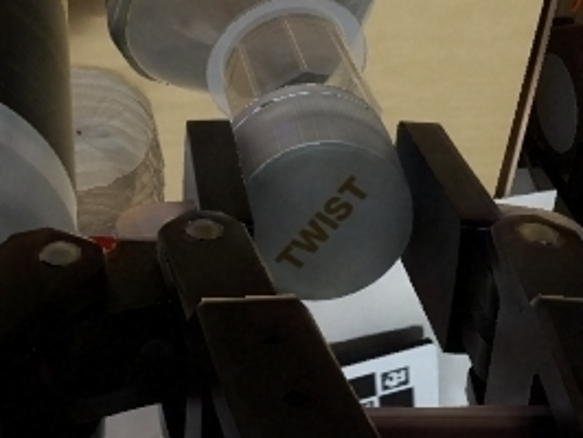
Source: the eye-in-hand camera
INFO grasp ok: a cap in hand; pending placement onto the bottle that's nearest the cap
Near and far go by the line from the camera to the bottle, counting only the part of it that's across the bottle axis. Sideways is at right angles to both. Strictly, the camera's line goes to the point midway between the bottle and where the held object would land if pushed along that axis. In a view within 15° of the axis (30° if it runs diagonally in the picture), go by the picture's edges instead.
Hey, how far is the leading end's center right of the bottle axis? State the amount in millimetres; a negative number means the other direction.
-4

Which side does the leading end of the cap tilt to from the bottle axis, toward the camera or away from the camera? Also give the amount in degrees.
Away, 13°

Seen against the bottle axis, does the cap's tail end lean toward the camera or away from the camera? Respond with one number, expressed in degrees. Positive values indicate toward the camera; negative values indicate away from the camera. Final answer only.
13

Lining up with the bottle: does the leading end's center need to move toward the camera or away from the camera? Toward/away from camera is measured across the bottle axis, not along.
Toward
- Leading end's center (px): [302, 164]
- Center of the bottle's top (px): [310, 125]
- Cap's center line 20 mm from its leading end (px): [322, 219]
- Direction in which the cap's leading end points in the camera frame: [-0.02, -0.33, 0.94]
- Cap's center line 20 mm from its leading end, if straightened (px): [330, 240]
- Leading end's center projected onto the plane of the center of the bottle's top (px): [294, 144]
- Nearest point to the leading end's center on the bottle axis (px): [318, 144]
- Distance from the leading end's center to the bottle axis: 5 mm
